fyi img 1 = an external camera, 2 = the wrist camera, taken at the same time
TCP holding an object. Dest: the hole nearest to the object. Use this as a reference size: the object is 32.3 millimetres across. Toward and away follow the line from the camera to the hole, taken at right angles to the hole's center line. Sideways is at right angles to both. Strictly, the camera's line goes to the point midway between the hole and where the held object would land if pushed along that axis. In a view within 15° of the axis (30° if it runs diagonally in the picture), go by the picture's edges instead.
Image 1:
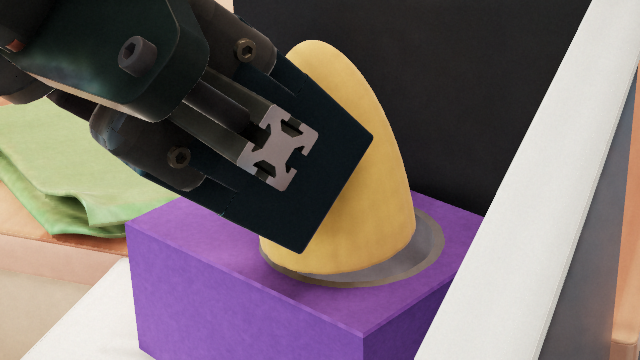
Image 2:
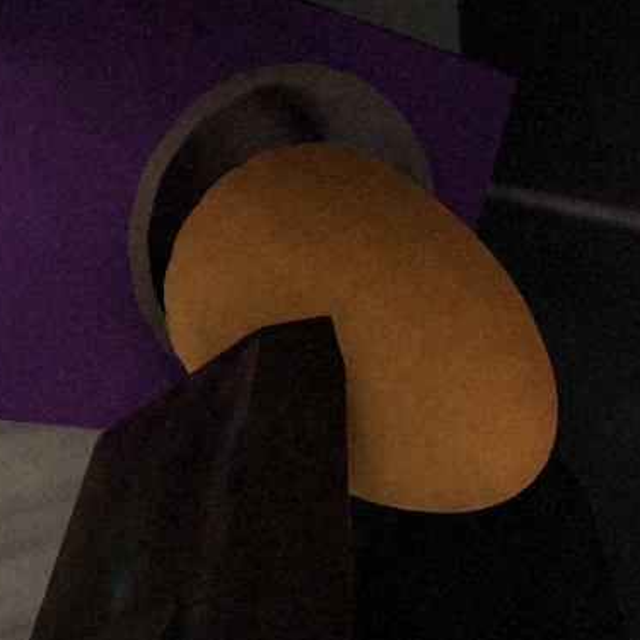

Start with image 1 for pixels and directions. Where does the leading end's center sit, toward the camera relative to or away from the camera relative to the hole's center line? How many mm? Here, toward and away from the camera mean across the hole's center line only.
Toward, 3.9 mm
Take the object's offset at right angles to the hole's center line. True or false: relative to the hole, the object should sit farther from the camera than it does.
True
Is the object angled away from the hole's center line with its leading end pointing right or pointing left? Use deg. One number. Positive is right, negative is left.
5
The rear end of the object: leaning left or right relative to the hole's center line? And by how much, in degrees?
Left, 5°
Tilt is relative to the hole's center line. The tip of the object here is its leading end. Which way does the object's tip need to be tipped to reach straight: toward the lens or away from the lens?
Toward the lens, by 3°.
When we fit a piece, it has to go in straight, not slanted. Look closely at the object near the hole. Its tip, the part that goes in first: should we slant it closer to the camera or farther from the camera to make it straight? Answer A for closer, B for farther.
A
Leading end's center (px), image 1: (337, 232)
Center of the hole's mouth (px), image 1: (351, 238)
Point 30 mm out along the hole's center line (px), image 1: (348, 108)
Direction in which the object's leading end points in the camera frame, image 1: [0.12, 0.87, 0.49]
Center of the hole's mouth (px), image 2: (293, 235)
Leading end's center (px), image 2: (301, 282)
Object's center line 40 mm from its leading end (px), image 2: (503, 443)
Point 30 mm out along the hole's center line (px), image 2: (442, 295)
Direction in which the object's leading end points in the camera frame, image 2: [-0.36, -0.27, 0.89]
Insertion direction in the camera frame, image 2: [-0.42, -0.19, 0.89]
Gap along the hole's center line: 3.8 mm
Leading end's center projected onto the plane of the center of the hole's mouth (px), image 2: (287, 275)
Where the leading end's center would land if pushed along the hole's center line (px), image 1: (338, 247)
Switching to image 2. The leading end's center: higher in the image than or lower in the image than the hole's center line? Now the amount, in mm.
Lower, 4.6 mm
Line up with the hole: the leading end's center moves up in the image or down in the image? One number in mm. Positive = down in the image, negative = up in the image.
-4.6
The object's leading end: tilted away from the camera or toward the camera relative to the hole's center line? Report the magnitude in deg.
Away, 1°
